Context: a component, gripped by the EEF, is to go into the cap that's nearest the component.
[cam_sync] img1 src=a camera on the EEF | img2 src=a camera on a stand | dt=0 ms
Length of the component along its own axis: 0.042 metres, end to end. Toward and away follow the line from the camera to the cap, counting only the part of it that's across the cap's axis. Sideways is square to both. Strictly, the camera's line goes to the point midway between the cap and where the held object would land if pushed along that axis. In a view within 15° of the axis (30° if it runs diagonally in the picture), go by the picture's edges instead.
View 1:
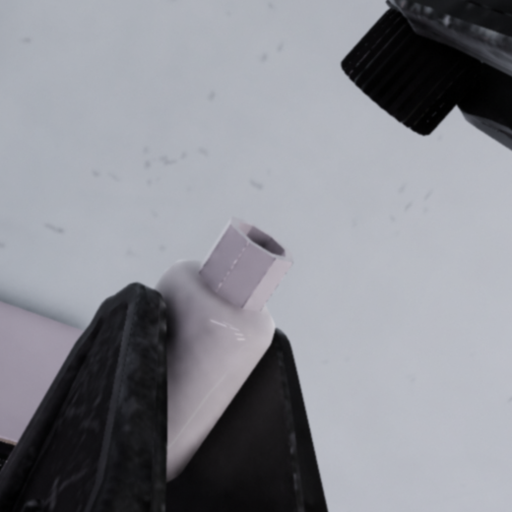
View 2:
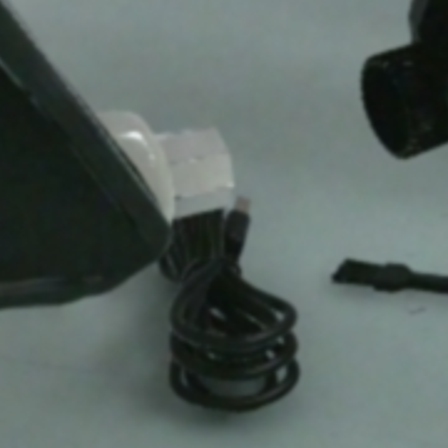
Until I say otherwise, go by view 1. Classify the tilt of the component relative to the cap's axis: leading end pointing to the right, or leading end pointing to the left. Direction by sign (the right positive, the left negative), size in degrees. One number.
-8
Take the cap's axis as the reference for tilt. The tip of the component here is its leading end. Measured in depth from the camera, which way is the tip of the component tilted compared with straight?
Away from the camera
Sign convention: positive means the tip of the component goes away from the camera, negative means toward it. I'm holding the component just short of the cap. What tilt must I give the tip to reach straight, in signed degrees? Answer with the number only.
-7
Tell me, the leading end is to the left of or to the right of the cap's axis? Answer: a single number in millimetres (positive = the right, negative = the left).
0
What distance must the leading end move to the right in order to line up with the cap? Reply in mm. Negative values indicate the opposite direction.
0
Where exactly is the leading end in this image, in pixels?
(262, 239)
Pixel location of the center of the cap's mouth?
(382, 99)
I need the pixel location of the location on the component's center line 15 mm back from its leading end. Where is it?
(211, 315)
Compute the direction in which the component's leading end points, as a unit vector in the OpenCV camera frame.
[0.51, -0.83, -0.21]
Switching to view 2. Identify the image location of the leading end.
(213, 166)
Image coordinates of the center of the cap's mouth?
(385, 109)
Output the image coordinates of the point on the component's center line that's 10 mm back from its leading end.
(148, 179)
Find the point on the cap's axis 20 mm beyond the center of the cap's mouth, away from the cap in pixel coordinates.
(263, 151)
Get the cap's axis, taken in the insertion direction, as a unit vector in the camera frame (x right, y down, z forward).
[0.88, -0.31, 0.35]
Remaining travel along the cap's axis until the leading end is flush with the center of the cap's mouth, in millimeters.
28 mm
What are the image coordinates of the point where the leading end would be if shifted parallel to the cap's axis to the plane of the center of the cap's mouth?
(385, 106)
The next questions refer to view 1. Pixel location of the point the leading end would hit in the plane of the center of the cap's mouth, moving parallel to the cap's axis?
(385, 102)
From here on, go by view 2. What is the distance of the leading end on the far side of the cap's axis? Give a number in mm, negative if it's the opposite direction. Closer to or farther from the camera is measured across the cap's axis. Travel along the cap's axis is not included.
0
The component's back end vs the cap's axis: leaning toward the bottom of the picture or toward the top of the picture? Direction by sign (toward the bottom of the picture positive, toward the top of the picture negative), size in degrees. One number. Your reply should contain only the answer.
-6
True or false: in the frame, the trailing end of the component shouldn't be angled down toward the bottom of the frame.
False
